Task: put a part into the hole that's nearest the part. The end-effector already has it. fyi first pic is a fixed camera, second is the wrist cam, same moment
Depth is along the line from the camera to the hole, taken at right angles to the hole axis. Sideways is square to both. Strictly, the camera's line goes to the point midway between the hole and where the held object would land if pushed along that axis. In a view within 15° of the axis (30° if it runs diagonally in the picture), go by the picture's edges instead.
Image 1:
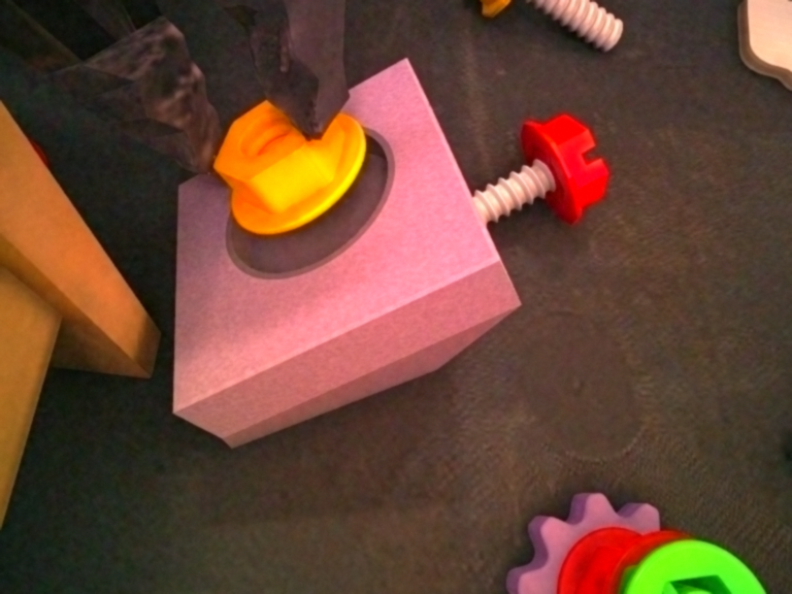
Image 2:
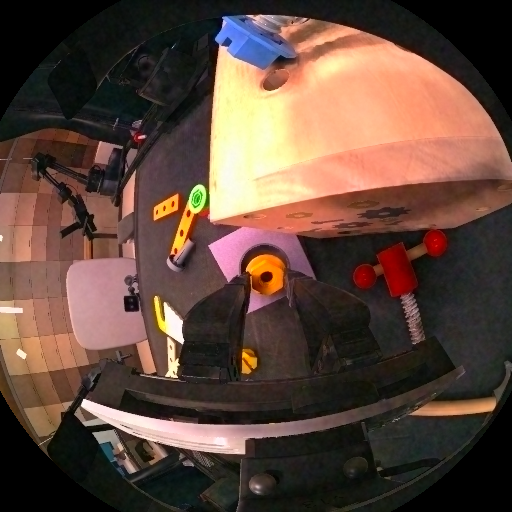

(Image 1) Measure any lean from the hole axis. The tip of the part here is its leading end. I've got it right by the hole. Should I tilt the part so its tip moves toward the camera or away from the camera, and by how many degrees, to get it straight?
Tip away from the camera, 2°
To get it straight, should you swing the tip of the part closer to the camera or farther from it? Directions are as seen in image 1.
farther
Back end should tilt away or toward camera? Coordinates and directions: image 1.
toward
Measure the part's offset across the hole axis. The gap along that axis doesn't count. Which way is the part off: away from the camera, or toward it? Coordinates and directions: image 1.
away
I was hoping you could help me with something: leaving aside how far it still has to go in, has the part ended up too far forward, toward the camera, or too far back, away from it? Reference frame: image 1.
back
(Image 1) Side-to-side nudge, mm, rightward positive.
-2 mm
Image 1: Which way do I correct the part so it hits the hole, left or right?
left
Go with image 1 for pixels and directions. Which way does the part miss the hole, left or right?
right
